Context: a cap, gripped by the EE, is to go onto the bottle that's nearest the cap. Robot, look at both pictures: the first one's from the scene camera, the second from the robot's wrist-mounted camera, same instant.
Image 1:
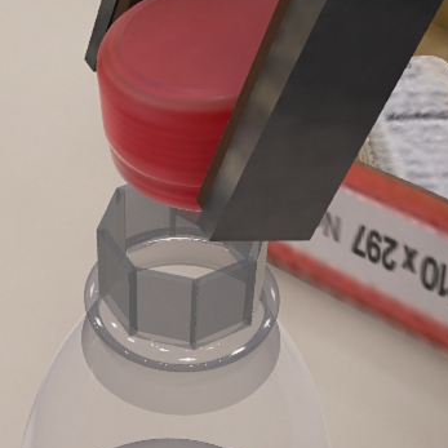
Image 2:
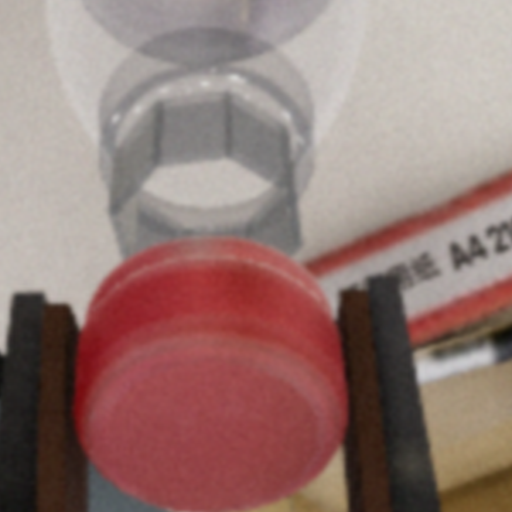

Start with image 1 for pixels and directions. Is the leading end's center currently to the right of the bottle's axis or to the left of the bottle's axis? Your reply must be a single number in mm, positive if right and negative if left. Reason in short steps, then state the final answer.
Leading end at (218, 138), bottle at (184, 223)
Gap along the axis ≈ 15.0 mm
Pushed straight on, it lands at (213, 214)
Its miss has a component of 28.7 px right
Scale that way ≈ 6.45 px/mm
Offset = 28.7 / 6.45 = 4.4 mm
Answer: 4.4
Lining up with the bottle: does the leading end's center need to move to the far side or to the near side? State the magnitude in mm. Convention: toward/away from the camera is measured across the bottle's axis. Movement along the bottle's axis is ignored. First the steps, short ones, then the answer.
Image 1: leading end at (218, 138), bottle at (184, 223)
Image 2: leading end at (209, 336), bottle at (206, 229)
Let g be the gap along the axis, d the offset away from image 1's camera, and s the offset to the right in image 1
s ≈ 4.4 mm
In image 1 it looks 12.6 mm out along the axis: 0.74 g + 0.67 d - 0.01 s = 12.6
In image 2 it looks 0.2 mm across the axis (right is positive): 0.92 d - 0.4 s = 0.2
Solving: g = 15.2 mm, d = 2.1 mm
Answer: near side, 2.1 mm
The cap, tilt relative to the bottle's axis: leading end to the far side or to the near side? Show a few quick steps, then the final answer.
Leading end at (218, 138)
10 mm back along its center line: (213, 83)
If it were straight, that would be at (221, 82)
The difference has a component of 1.6 px to the near side
At about 4.12 px/mm, that's 1.6 / 4.12 = 0.4 mm
Its rear end leans asin(0.4 / 10) = 2° that way, so its leading end points to the far side
Answer: far side
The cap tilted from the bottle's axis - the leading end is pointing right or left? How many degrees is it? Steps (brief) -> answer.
Leading end at (218, 138)
10 mm back along its center line: (213, 83)
If it were straight, that would be at (221, 82)
The difference has a component of 7.4 px left
At about 7.15 px/mm, that's 7.4 / 7.15 = 1.0 mm
Its rear end leans asin(1.0 / 10) = 6° that way, so its leading end points right
Answer: right, 6 degrees
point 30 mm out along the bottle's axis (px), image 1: (189, 59)
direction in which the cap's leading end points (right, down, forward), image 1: [0.09, 0.72, 0.69]
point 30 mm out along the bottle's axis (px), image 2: (207, 403)
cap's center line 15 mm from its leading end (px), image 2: (211, 421)
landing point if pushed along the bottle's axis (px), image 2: (208, 256)
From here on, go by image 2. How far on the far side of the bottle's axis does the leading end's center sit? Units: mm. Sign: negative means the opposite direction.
5.0
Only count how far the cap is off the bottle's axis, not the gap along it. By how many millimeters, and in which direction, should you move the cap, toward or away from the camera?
5.0 mm toward the camera
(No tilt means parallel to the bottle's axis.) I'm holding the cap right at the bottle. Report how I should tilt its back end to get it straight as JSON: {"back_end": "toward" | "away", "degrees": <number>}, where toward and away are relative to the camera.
{"back_end": "away", "degrees": 6}
